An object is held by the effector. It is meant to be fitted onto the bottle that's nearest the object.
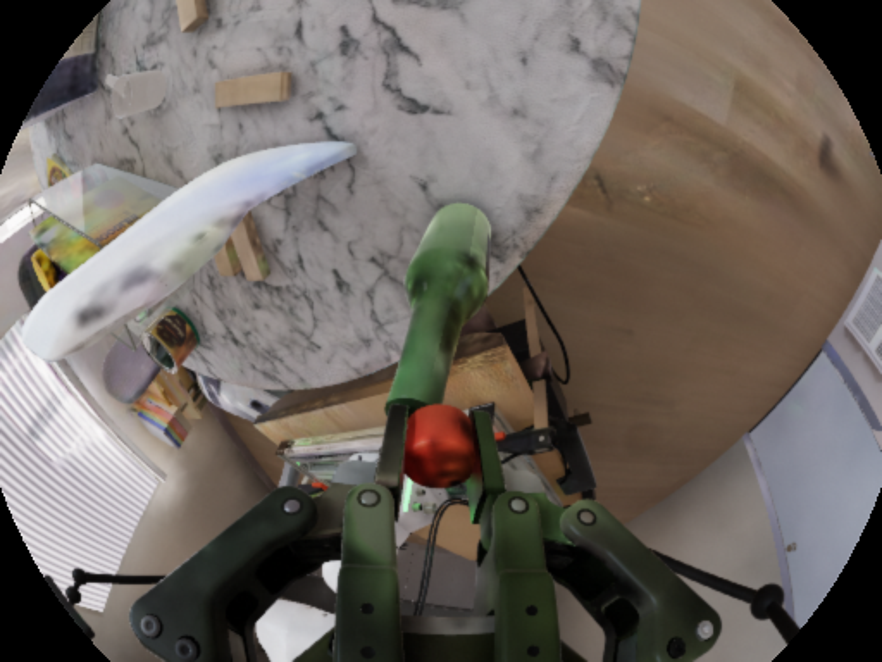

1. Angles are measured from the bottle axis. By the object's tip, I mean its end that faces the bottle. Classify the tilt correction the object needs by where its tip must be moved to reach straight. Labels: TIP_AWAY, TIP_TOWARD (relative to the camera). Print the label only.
TIP_TOWARD
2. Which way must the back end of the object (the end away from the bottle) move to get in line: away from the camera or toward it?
Away from the camera
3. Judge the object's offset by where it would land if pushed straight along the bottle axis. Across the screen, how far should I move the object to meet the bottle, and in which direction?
11.0 mm to the left
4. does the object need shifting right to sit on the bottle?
no
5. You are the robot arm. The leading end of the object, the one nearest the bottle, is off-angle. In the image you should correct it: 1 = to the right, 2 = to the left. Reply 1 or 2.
1
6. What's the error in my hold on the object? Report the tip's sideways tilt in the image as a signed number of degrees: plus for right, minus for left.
-7°
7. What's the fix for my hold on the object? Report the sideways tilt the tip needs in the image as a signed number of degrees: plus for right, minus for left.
7°
